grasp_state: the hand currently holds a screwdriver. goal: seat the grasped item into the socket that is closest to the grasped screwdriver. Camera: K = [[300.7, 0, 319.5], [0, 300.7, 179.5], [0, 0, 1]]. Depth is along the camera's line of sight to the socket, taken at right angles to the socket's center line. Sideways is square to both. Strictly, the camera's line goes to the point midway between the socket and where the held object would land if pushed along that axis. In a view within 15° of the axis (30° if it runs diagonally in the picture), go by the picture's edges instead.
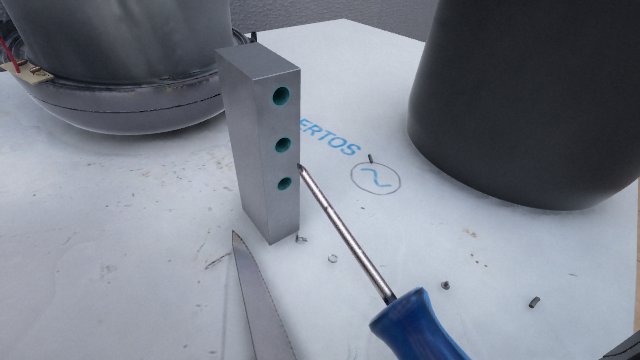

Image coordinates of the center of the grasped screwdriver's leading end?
x=297, y=163
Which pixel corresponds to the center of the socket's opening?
x=283, y=145
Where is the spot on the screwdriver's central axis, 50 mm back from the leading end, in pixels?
x=360, y=254
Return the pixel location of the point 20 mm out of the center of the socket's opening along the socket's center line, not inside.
x=306, y=167
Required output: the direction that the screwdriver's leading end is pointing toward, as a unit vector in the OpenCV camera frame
[-0.52, -0.73, 0.45]
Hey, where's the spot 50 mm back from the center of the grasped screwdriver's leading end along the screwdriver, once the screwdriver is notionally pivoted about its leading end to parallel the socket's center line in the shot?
x=373, y=235
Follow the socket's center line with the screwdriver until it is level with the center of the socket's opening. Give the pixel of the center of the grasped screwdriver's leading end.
x=282, y=149
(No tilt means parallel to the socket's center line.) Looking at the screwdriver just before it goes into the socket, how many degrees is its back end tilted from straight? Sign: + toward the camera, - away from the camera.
-8°
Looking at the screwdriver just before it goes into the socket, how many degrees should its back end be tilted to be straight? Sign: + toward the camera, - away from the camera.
+8°
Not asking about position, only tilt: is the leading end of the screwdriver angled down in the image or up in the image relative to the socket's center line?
Up
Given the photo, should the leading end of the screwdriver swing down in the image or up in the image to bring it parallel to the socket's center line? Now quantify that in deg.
Down, 10°
